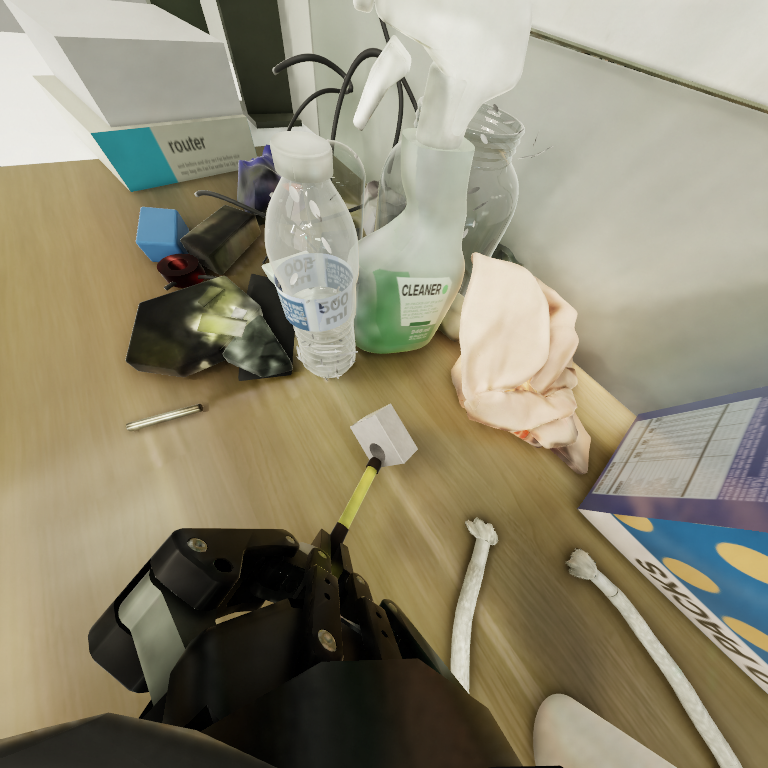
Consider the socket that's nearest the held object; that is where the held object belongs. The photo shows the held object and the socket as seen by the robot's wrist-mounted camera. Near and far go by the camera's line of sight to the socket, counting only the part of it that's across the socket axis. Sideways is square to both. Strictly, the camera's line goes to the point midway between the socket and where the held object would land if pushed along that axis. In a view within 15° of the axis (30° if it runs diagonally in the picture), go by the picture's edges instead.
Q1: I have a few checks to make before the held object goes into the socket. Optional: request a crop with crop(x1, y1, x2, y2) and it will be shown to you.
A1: crop(330, 430, 430, 530)
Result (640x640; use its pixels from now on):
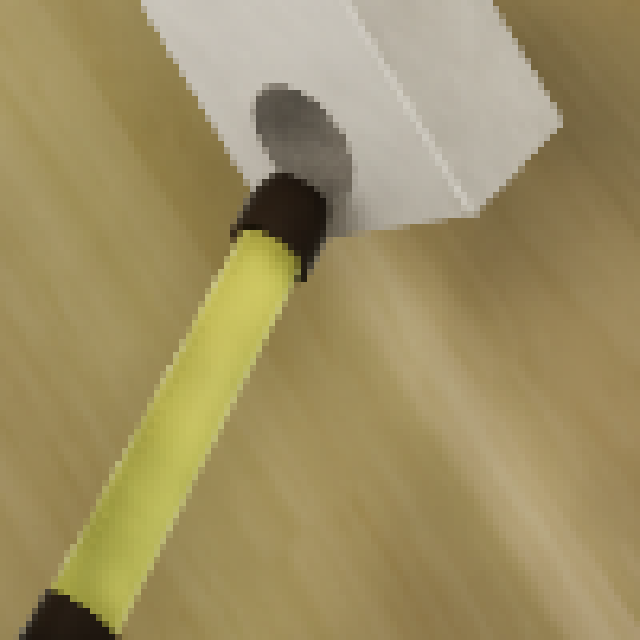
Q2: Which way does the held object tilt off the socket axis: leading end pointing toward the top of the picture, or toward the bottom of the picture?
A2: Up
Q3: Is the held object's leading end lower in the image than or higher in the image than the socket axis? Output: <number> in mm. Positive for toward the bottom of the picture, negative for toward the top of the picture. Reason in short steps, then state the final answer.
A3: Leading end at (299, 197), socket at (302, 142)
Gap along the axis ≈ 3.4 mm
Pushed straight in, it lands at (315, 182)
Its miss has a component of 38.7 px toward the bottom of the picture
Scale that way ≈ 7.64 px/mm
Offset = 38.7 / 7.64 = 5.1 mm
So: 5.1
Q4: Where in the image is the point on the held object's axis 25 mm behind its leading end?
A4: (197, 362)
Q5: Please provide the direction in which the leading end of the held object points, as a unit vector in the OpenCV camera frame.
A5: [0.48, -0.58, 0.66]
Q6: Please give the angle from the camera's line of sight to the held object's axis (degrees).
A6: 65°
